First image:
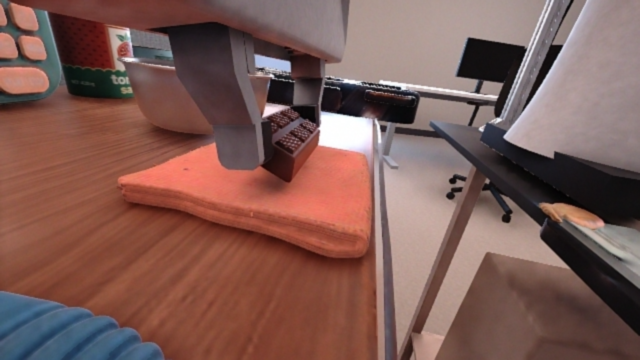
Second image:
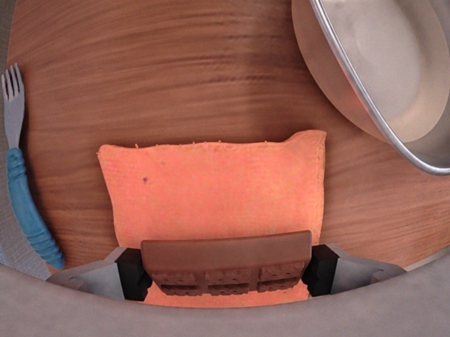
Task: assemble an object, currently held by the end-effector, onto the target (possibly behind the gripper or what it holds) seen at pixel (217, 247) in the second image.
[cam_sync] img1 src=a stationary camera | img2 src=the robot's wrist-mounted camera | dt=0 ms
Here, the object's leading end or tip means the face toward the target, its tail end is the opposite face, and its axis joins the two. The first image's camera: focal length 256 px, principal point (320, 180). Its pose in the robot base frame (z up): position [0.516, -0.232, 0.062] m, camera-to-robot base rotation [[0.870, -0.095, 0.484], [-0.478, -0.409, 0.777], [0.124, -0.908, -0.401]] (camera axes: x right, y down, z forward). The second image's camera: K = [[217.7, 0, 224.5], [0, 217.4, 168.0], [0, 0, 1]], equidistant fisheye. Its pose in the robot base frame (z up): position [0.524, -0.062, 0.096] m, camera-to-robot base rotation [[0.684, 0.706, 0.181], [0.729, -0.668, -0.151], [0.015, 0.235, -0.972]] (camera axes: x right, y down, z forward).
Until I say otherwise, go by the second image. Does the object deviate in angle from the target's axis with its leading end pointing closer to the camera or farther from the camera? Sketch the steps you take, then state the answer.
If it were straight, the object would be seen about 38° from end-on
It's seen about 61° from end-on
Its tail end leans 61 - 38 = 23° farther from the camera, so its leading end points closer to the camera
So: closer

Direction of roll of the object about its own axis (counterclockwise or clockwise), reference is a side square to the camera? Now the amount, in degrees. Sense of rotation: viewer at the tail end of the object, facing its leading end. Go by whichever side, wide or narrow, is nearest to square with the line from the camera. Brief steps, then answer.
Across its leading end, its midline runs from (152, 260) to (302, 251)
Square to the camera, that would run from (151, 259) to (302, 252)
So it's rolled about 1° counterclockwise
So: counterclockwise, 1°

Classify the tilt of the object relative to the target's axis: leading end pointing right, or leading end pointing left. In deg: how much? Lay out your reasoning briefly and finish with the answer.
Leading end at (227, 259)
10 mm back along its center line: (228, 280)
If it were straight, that would be at (227, 274)
The difference has a component of 0.5 px right
At about 2.49 px/mm, that's 0.5 / 2.49 = 0.2 mm
Its tail end leans asin(0.2 / 10) = 1° that way, so its leading end points left
So: left, 1°

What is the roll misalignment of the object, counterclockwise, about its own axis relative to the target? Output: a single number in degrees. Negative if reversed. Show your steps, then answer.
Across its leading end, its midline runs from (152, 260) to (302, 251)
Matched to the target, that would run from (152, 260) to (302, 251)
So it's rolled about 0°
So: 0
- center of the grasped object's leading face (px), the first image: (280, 144)
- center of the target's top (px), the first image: (277, 164)
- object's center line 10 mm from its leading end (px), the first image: (288, 129)
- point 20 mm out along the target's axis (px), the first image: (279, 129)
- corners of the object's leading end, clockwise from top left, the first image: (222, 143), (274, 118), (317, 145), (289, 184)
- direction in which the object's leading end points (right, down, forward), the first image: [-0.50, 0.76, 0.42]
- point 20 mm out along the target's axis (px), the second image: (216, 275)
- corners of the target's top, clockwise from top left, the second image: (94, 146), (328, 130), (307, 305), (143, 313)
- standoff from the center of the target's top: 10.3 mm
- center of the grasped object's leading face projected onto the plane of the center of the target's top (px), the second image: (226, 246)
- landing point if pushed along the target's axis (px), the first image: (279, 161)
